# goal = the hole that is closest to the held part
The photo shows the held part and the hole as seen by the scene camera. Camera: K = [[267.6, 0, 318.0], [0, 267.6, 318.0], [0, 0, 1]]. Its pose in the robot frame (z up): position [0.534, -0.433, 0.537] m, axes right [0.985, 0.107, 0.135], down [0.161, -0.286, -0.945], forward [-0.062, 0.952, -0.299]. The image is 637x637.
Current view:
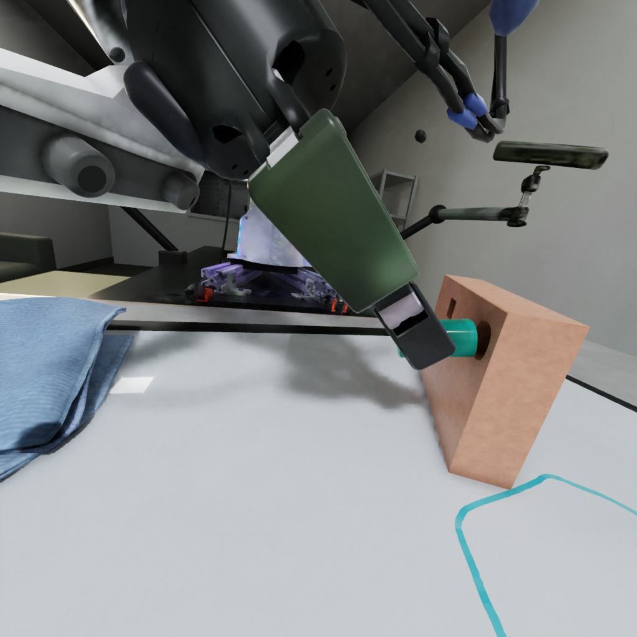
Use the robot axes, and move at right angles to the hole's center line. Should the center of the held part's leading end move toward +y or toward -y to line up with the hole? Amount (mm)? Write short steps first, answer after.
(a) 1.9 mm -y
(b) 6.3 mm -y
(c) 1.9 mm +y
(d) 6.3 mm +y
Move toward the bottom of the picture ≈ 0.2 mm, along [-0.03, -0.27, -0.96]
Move away from the viewer ≈ -1.9 mm, along [0.12, 0.96, -0.27]
y: 0.2 × -0.27 + -1.9 × 0.96 = -1.9 mm
Answer: a
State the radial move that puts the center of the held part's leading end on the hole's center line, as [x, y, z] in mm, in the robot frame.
[-0.2, -1.9, 0.3]
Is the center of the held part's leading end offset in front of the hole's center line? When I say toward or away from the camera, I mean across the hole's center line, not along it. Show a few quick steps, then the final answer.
Leading end at [470, 337], hole at [480, 339]
Gap along the axis ≈ 3.9 mm
Pushed straight in, it lands at [478, 339]
Its miss has a component of 1.7 px away from the viewer
Scale that way ≈ 0.86 px/mm
Offset = 1.7 / 0.86 = 2.0 mm
Answer: no
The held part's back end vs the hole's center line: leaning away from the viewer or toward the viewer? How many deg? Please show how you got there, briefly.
Leading end at [470, 337]
10 mm back along its center line: [448, 338]
If it were straight, that would be at [449, 333]
The difference has a component of 0.1 px away from the viewer
At about 0.61 px/mm, that's 0.1 / 0.61 = 0.2 mm
Its back end leans asin(0.2 / 10) = 1° that way, so its leading end points toward the viewer
Answer: 1 degree away
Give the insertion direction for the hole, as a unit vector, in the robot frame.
[0.99, -0.12, 0.00]
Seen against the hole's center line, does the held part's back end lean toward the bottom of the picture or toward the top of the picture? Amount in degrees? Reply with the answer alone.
13 degrees down
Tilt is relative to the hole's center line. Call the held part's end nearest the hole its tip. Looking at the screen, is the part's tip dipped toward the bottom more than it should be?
No
